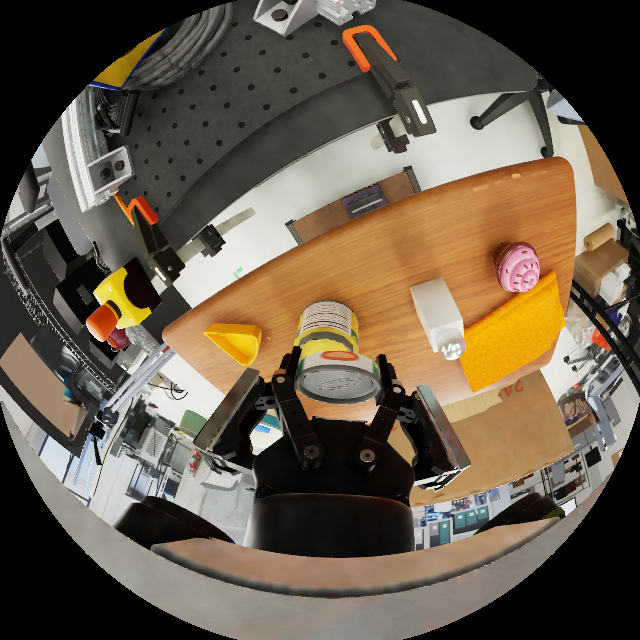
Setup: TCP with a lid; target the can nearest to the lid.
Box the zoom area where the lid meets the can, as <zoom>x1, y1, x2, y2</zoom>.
<zoom>230, 260, 390, 420</zoom>
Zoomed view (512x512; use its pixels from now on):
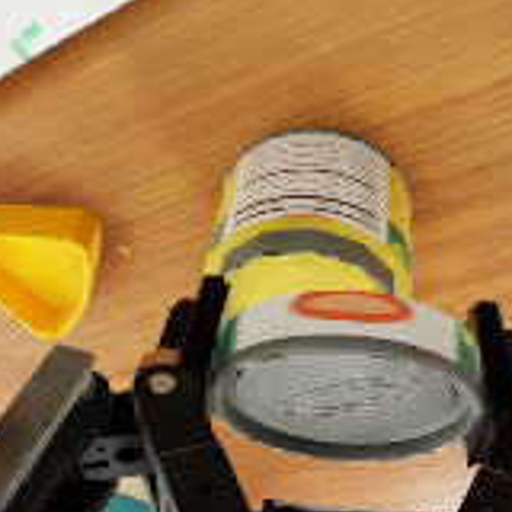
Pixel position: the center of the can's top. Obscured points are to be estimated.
(303, 317)
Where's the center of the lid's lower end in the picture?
(348, 362)
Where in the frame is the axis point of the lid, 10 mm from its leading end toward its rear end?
(345, 399)
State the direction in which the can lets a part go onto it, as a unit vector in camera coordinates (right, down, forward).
[0.10, -0.64, 0.76]
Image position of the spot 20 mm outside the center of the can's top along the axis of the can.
(296, 372)
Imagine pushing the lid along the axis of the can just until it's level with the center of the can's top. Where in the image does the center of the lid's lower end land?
(353, 268)
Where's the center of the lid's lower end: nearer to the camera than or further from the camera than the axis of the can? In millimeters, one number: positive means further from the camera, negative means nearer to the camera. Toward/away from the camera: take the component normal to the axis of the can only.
-22.2
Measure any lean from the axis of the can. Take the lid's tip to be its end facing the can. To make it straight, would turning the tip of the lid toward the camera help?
No
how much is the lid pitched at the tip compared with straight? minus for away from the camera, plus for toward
+9°
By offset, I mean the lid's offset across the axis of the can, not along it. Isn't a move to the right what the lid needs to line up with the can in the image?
No
